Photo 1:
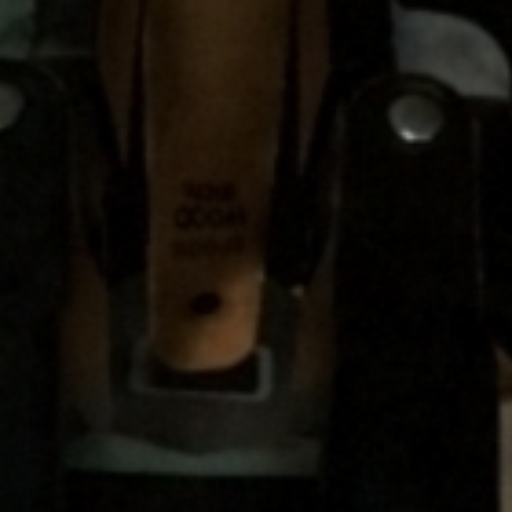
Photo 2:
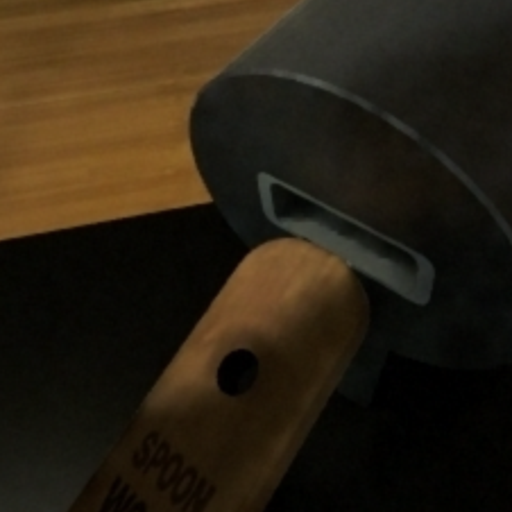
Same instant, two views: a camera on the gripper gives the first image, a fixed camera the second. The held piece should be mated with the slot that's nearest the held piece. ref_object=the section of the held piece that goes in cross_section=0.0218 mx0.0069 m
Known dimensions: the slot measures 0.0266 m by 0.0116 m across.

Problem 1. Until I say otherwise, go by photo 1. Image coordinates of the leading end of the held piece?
[201, 360]
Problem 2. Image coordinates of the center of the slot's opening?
[201, 368]
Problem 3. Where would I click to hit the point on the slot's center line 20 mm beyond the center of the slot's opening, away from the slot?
[203, 321]
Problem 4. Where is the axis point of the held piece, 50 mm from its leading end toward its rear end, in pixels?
[210, 170]
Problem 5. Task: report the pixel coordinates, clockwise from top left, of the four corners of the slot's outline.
[145, 341], [261, 350], [259, 396], [139, 387]
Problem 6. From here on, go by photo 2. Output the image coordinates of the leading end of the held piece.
[328, 254]
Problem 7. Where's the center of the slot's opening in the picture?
[340, 237]
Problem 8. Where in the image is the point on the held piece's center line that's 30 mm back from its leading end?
[206, 440]
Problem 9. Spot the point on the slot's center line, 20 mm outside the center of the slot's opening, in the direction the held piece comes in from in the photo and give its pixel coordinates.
[260, 342]
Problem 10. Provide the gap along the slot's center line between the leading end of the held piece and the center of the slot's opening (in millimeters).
3 mm
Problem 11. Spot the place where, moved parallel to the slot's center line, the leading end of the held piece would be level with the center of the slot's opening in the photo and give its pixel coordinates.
[340, 238]
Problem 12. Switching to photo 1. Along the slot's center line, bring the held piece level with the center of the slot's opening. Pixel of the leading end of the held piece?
[201, 368]
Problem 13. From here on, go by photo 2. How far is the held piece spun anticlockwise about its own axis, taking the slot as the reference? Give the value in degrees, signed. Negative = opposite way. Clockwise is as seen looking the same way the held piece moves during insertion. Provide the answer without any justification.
12
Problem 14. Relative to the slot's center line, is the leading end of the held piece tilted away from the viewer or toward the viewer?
toward
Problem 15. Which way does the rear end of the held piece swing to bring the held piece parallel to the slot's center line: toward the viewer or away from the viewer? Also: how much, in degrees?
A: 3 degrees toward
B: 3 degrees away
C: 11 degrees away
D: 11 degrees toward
D
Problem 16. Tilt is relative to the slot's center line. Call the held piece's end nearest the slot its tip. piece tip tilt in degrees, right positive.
-4
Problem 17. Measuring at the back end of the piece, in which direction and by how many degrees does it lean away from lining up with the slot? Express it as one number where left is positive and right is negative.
-4°
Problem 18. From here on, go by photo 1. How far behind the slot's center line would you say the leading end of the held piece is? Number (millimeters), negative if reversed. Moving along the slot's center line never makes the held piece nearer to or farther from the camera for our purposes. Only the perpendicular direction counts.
0
